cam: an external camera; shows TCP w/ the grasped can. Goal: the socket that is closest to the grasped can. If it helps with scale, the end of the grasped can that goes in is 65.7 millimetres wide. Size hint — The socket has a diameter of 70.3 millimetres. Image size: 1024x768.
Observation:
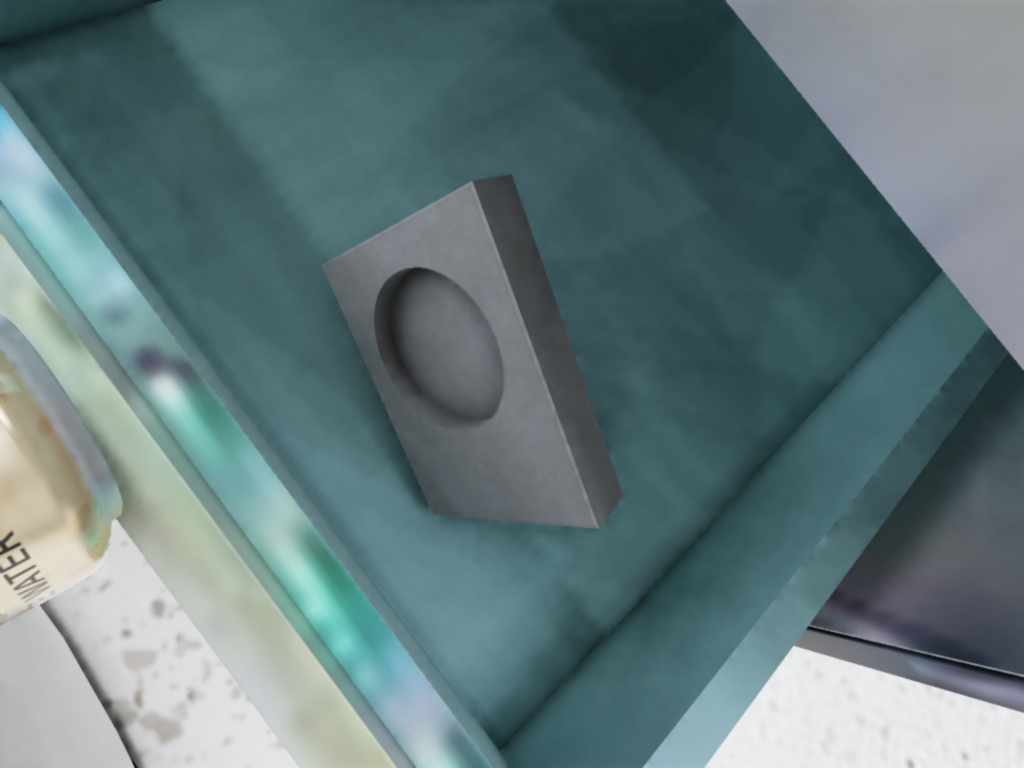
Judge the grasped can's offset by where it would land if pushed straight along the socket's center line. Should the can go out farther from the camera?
Yes
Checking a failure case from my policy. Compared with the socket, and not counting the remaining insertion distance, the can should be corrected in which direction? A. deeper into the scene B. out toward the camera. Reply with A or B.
A
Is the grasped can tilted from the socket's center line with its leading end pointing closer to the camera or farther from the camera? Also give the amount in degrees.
1 degree closer
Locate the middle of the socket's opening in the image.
[433, 353]
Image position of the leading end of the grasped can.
[61, 418]
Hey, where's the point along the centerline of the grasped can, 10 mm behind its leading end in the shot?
[3, 440]
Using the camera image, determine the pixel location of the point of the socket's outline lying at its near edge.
[493, 332]
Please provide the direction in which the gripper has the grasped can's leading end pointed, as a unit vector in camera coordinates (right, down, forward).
[0.59, -0.41, 0.70]
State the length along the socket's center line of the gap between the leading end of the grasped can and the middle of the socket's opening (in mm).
114
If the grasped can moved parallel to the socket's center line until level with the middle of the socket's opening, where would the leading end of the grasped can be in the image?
[426, 285]
